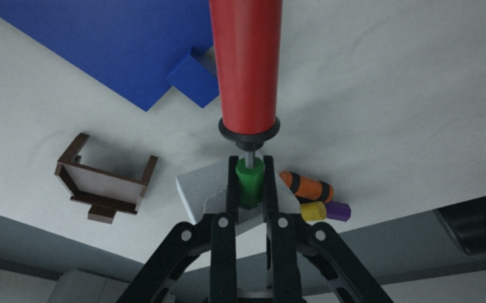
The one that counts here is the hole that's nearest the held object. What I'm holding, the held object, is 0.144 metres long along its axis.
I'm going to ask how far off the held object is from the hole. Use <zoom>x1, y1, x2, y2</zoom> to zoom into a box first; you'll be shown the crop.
<zoom>190, 110, 330, 250</zoom>
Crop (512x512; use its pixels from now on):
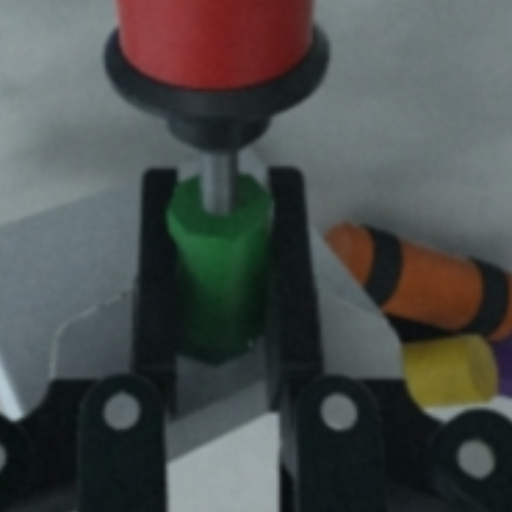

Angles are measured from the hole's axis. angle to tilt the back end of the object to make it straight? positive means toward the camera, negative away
+4°

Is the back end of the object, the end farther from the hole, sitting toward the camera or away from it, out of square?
Away from it

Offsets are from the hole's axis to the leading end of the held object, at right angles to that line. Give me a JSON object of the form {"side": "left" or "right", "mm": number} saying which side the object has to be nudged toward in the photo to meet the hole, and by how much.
{"side": "left", "mm": 3}

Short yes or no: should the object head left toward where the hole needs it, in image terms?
Yes

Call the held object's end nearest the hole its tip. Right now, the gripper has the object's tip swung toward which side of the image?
Right

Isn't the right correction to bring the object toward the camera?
No

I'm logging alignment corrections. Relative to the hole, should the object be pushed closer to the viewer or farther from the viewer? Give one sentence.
It should be pushed farther from the viewer.

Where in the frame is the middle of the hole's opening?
[207, 315]

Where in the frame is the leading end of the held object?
[223, 313]

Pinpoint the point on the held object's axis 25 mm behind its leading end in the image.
[220, 215]

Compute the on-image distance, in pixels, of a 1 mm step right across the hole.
4.9

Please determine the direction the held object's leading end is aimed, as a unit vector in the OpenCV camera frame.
[0.04, 0.76, 0.64]

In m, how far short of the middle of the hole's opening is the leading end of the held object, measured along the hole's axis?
0.016 m

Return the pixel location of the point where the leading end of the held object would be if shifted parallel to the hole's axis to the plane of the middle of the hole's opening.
[211, 359]

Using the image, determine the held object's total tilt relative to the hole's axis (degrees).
11
